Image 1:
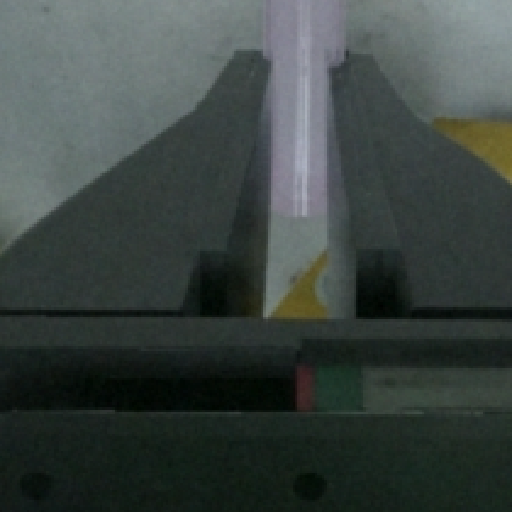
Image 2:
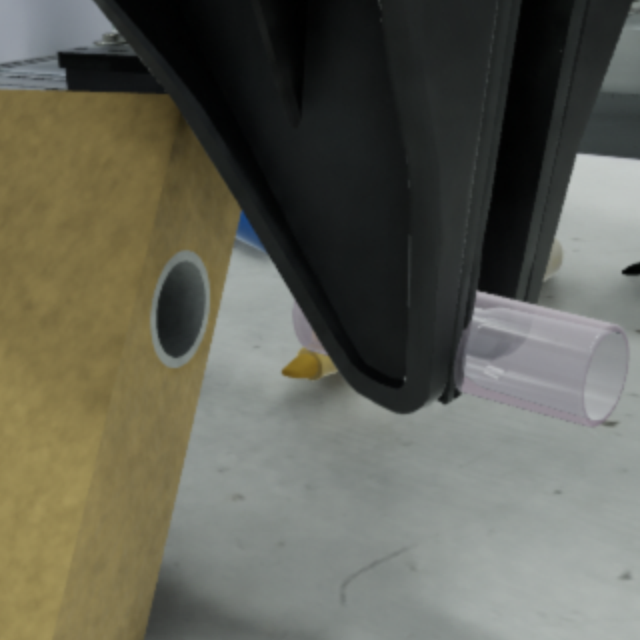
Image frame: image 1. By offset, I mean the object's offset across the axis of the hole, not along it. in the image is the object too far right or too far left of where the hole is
too far left
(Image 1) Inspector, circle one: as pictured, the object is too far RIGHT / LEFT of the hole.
Left
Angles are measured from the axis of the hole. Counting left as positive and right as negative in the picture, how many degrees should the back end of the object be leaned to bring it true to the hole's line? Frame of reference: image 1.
17°
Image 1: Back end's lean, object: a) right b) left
a
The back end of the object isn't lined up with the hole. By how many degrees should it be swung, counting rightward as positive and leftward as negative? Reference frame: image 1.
-17°
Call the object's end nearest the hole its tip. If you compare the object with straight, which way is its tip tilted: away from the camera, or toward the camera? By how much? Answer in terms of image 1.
Away from the camera, 4 degrees
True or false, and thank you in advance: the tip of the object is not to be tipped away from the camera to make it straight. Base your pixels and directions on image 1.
True
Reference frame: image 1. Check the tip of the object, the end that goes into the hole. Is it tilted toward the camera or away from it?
Away from it
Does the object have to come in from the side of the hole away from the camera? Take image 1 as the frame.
No
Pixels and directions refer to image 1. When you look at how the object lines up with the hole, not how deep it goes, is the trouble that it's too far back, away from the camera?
No
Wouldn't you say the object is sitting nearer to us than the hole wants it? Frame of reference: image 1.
Yes
